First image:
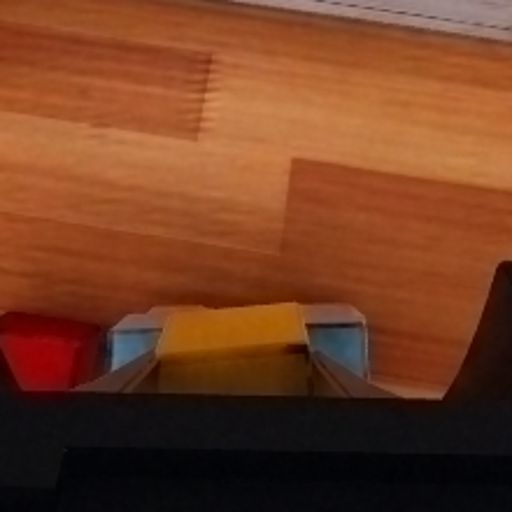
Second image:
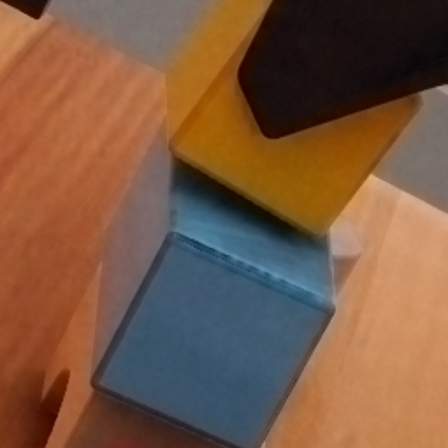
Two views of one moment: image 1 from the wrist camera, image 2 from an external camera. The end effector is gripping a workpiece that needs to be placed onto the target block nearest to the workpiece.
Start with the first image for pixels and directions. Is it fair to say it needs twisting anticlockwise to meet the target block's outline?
No
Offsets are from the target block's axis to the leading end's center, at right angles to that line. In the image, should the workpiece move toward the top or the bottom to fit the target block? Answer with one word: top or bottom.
bottom
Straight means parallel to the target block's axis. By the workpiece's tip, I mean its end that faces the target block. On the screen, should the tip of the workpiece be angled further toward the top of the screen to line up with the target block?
No
